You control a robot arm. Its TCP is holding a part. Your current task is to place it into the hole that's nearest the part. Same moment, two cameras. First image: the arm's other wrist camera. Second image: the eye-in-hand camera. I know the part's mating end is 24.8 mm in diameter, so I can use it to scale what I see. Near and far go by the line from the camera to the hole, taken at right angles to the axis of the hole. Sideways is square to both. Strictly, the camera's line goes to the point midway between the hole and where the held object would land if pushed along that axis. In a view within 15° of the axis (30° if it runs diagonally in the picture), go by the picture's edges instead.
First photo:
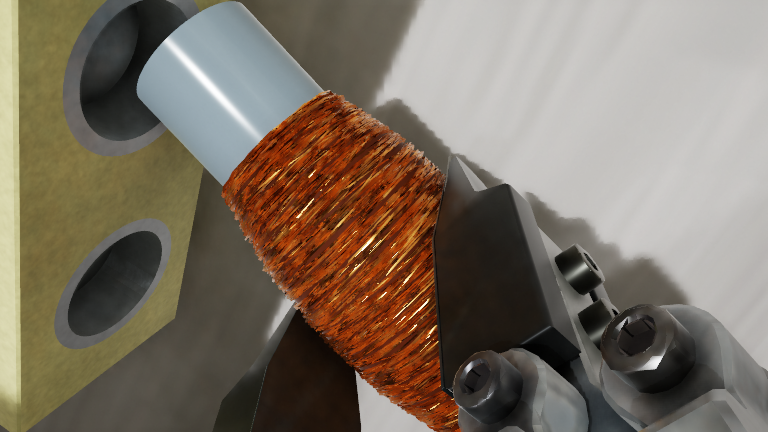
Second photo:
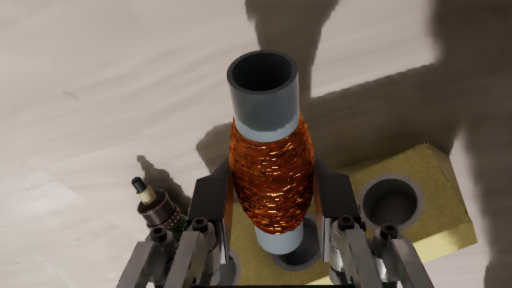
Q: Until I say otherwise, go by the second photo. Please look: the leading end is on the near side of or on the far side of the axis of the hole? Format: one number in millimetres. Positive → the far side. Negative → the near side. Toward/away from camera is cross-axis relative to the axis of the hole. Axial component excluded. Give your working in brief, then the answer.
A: The second photo: leading end at (279, 233), hole at (297, 240)
The first photo: leading end at (194, 54), hole at (142, 73)
Let g be the gap along the axis, d the offset away from the second photo's camera, and s the offset downward in the second photo
s ≈ 3.4 mm
In the second photo it looks 9.3 mm out along the axis: 0.53 g + 0.85 d - 0.01 s = 9.3
In the first photo it looks 5.9 mm out along the axis: 0.8 g + 0.31 d - 0.52 s = 5.9
Solving: g = 7.0 mm, d = 6.6 mm
Final answer: 6.6
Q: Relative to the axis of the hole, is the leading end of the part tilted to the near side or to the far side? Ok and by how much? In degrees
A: Far side, 10°
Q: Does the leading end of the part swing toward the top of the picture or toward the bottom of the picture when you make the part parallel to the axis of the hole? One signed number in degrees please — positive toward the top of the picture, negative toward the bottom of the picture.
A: 20
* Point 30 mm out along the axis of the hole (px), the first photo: (280, 147)
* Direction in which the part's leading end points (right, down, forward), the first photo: [-0.68, -0.73, -0.04]
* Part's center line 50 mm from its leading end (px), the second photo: (273, 174)
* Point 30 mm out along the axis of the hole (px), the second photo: (272, 217)
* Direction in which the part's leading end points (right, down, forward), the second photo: [0.09, 0.67, 0.74]
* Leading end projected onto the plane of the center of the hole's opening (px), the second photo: (285, 238)
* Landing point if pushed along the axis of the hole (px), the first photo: (162, 37)
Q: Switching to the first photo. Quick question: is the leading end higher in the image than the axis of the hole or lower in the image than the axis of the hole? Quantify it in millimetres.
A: Higher, 7.3 mm
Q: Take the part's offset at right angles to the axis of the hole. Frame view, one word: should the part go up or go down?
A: down
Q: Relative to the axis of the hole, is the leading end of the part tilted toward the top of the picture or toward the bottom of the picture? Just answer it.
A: Up
